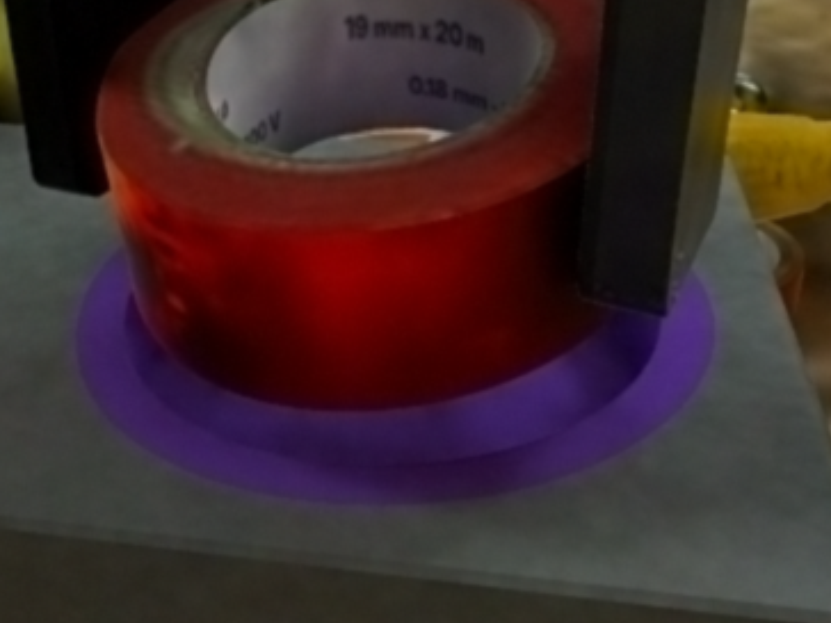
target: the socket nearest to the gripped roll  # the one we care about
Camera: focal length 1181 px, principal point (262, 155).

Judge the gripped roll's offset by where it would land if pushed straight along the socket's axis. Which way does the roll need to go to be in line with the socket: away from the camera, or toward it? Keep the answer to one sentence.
It needs to go away from the camera.
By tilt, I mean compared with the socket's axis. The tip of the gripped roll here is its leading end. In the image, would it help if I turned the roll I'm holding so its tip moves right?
No
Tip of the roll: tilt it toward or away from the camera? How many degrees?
Toward, 10.6°
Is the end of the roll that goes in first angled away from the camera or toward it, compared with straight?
away
